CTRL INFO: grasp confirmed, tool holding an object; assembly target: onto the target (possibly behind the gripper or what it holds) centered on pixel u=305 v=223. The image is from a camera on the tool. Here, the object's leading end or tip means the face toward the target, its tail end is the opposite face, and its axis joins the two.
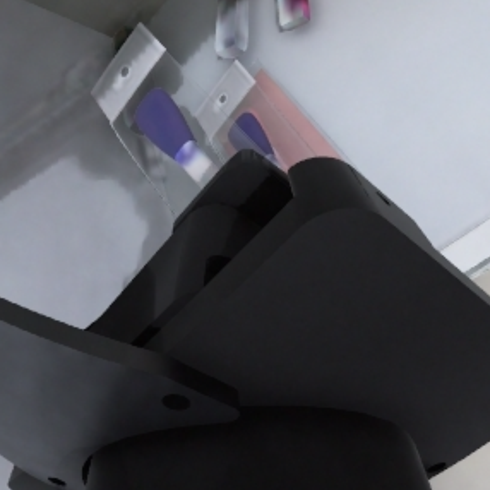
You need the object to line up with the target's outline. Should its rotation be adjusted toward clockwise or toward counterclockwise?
It should be adjusted toward clockwise.

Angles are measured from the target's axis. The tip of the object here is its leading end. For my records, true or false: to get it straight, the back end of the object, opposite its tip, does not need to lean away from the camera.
False

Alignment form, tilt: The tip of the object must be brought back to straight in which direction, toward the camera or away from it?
The tip must be brought back 15° toward the camera.

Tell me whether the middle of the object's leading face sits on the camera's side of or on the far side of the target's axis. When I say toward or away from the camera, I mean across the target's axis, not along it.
far side

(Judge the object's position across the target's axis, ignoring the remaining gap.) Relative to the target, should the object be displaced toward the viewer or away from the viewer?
Toward the viewer

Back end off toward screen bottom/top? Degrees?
Toward screen bottom, 6°

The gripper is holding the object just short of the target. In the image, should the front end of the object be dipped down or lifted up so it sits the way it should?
down
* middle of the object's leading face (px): (234, 199)
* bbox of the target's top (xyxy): [223, 115, 419, 358]
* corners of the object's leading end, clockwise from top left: (142, 22), (458, 346), (366, 418), (92, 93)
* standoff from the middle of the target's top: 36.9 mm
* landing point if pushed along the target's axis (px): (290, 209)
